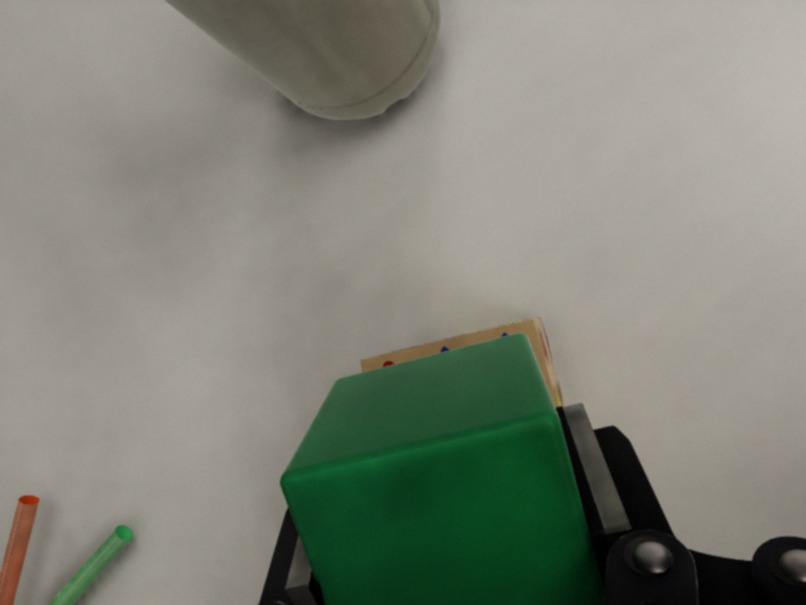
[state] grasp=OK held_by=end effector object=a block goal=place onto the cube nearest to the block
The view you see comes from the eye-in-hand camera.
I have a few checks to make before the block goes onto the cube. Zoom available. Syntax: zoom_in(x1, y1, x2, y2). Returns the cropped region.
zoom_in(160, 135, 630, 605)
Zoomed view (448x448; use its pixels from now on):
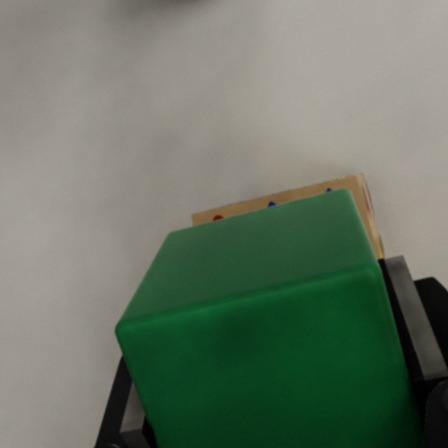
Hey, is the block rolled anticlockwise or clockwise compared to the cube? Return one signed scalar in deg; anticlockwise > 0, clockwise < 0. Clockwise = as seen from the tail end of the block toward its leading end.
0
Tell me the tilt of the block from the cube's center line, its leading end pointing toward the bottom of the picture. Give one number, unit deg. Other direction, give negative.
-15
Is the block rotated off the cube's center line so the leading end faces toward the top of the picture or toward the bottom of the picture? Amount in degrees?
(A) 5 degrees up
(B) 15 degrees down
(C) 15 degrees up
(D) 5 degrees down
C
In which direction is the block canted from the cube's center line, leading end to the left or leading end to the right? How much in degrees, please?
left, 9 degrees
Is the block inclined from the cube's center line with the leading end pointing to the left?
yes
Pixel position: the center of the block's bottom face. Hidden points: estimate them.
(280, 293)
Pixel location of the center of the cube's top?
(291, 280)
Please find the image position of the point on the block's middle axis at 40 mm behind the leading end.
(278, 385)
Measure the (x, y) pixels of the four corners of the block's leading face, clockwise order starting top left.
(165, 231), (348, 184), (393, 355), (219, 390)
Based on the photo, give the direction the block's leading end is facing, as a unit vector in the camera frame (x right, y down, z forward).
[0.09, -0.23, 0.97]
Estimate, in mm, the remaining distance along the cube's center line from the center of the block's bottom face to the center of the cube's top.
Unclear from nearly end-on: roughly 10 to 28 mm. A look from the side would settle it.
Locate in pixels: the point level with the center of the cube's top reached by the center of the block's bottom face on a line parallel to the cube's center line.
(291, 281)
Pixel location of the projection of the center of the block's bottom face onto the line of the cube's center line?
(280, 293)
